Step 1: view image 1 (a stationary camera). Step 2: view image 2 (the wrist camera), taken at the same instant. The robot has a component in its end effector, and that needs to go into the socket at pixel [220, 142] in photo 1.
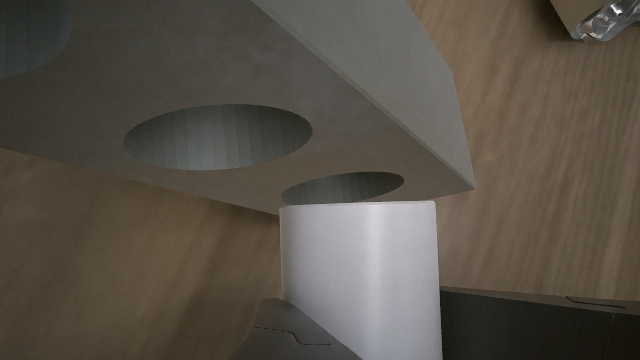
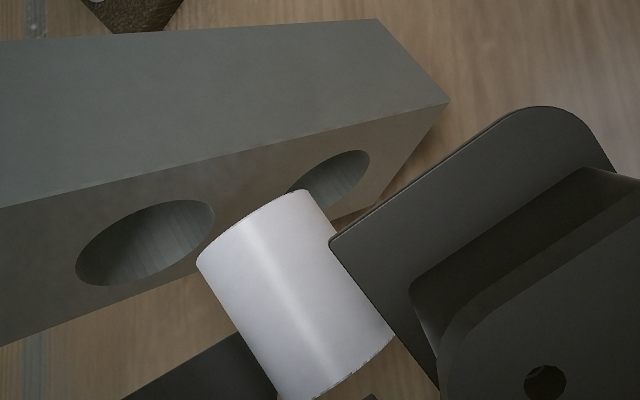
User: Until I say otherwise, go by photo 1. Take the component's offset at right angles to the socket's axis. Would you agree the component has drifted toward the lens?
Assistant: No
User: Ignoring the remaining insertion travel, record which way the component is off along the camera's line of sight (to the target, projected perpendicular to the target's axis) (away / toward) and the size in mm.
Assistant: Away, 7.0 mm
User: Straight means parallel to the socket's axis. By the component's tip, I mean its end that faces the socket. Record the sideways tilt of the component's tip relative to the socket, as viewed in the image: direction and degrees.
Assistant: Right, 5.2°
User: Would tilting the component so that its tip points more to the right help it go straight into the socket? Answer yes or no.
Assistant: no
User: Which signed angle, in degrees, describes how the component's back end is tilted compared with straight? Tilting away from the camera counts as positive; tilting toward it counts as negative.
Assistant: +12.1°
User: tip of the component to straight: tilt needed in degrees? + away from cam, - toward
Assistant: +12.1°
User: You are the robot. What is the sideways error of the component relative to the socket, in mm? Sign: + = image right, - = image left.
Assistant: +27.2 mm
